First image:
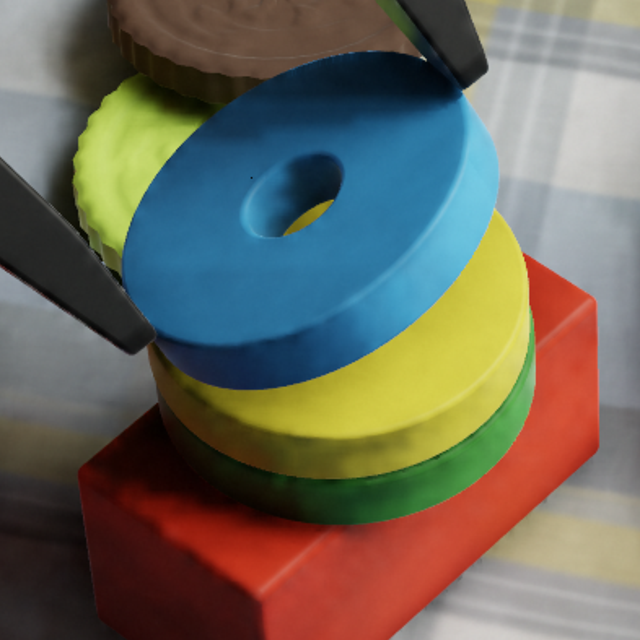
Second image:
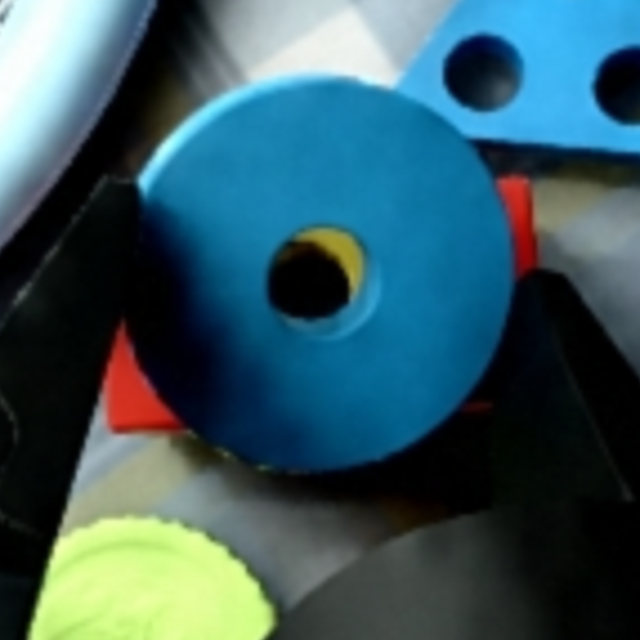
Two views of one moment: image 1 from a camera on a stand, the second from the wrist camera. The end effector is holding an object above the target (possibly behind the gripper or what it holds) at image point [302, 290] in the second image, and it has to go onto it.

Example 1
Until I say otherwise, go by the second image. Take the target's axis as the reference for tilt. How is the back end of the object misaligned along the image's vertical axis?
Tilted down
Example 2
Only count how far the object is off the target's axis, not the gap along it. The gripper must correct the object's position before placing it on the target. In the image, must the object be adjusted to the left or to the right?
To the left
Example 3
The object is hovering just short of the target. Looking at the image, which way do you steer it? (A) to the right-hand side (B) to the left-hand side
B
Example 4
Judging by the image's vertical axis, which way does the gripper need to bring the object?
Down
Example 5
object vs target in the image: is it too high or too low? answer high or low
high
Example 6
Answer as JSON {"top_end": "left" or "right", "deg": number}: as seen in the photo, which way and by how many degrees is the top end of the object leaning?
{"top_end": "right", "deg": 14.8}
